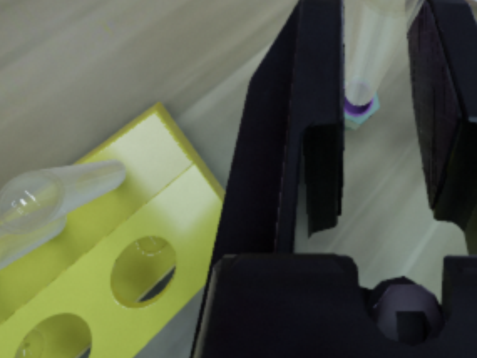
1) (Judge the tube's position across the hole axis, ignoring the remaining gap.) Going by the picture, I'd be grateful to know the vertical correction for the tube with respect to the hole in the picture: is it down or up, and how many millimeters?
Down, 1.8 mm
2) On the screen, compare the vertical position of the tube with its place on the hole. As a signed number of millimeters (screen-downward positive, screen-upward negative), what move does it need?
+1.8 mm
